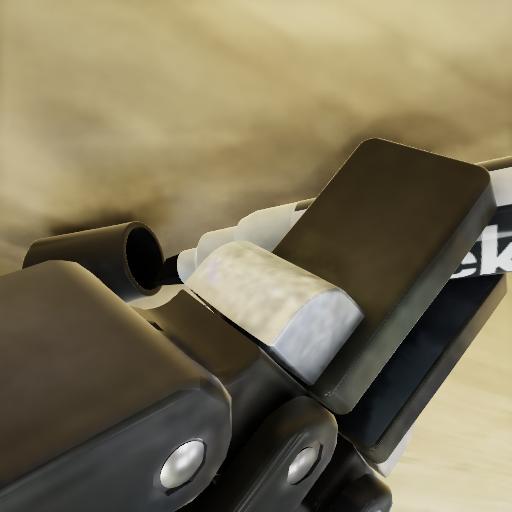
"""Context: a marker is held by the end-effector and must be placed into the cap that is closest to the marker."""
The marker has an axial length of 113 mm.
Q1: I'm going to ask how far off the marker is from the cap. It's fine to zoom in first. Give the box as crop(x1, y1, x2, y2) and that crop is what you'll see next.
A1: crop(60, 200, 240, 380)
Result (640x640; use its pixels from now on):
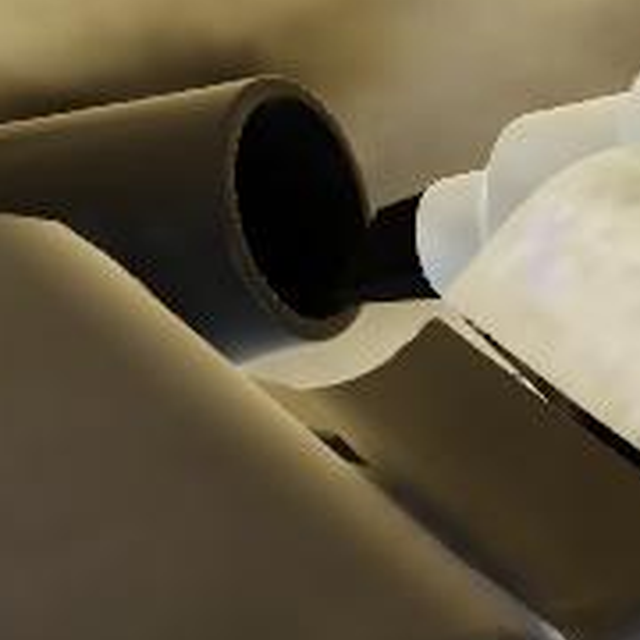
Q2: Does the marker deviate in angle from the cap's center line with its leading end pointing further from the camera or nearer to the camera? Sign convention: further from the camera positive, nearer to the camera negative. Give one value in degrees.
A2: 3
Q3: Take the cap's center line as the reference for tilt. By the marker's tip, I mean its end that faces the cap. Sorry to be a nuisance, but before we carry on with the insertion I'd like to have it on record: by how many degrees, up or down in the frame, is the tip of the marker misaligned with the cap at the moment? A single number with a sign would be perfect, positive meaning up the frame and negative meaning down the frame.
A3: +3°
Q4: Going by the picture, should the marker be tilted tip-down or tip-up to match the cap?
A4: tip-down
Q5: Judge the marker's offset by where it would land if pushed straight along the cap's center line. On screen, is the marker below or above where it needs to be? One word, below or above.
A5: below
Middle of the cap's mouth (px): [303, 207]
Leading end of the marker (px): [343, 274]
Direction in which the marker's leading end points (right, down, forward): [-0.91, 0.15, 0.40]
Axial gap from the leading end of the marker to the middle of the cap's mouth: 3 mm
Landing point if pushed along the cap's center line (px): [301, 284]
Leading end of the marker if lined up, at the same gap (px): [345, 197]
